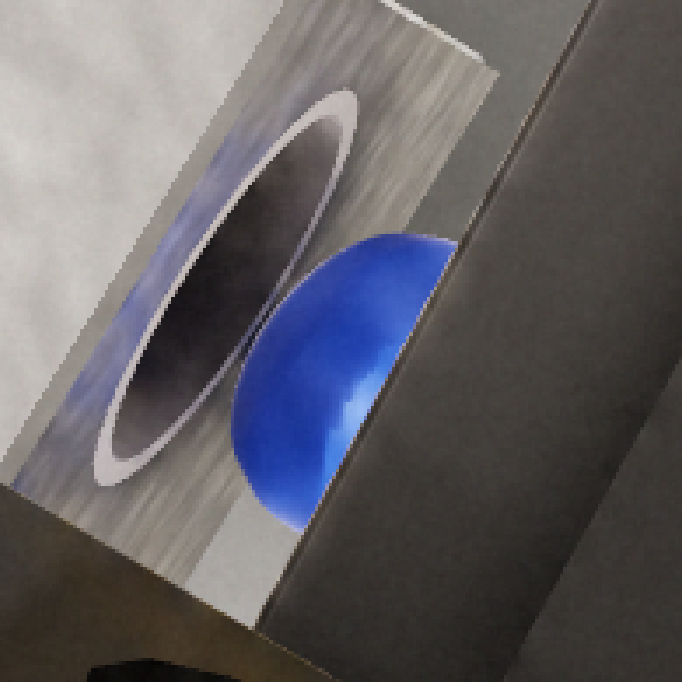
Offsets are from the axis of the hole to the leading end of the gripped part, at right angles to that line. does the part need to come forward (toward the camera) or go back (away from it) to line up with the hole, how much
forward, 7.3 mm
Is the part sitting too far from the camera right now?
Yes
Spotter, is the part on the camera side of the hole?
No
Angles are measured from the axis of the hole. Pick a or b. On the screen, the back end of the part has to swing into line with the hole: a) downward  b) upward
b
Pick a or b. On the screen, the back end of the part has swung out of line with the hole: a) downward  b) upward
a
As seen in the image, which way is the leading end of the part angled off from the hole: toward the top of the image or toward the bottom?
top
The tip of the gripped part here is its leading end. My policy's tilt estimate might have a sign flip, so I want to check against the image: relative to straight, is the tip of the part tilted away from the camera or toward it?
The tip is tilted away from the camera.
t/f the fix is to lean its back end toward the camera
false
